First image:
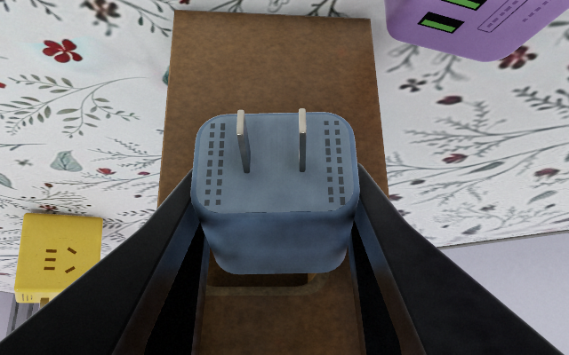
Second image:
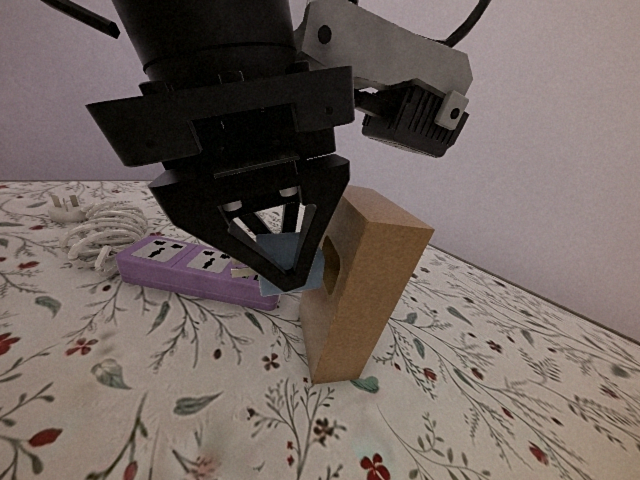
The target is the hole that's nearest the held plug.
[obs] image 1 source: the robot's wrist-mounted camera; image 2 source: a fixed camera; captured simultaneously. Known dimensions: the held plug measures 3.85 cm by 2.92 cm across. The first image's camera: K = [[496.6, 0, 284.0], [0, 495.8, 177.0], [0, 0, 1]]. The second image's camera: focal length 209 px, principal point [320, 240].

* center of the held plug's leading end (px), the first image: [280, 228]
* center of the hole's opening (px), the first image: [255, 238]
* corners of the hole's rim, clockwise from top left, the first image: [194, 192], [316, 194], [320, 286], [189, 286]
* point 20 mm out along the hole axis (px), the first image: [258, 218]
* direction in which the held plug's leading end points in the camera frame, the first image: [0.02, 0.49, 0.87]
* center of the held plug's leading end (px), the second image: [315, 258]
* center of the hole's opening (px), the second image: [328, 263]
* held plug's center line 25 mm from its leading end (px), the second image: [279, 262]
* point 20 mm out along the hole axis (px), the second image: [299, 262]
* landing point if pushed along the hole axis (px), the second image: [325, 259]
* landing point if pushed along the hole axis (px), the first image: [278, 235]

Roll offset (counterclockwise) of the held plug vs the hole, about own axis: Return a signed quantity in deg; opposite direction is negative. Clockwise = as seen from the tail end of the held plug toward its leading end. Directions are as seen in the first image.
-1

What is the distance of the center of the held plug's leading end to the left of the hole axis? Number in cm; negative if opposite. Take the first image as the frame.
-0.67

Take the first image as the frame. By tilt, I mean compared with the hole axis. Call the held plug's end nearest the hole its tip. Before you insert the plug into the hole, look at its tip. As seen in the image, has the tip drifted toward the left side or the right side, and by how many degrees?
The right side, 7 degrees

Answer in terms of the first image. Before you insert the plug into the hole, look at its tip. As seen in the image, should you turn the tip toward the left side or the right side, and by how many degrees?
The left side, 7 degrees

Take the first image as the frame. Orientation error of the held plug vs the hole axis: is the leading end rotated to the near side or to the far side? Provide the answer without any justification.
near side

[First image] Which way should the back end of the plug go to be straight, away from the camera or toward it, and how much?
Toward the camera, 5 degrees.

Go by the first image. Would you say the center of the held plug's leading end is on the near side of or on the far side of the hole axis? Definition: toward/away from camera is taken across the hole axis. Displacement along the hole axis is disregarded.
far side

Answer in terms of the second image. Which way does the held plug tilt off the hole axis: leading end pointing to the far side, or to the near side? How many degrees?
far side, 1 degree

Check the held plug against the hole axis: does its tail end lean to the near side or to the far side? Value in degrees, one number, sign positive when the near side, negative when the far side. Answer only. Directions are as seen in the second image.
1
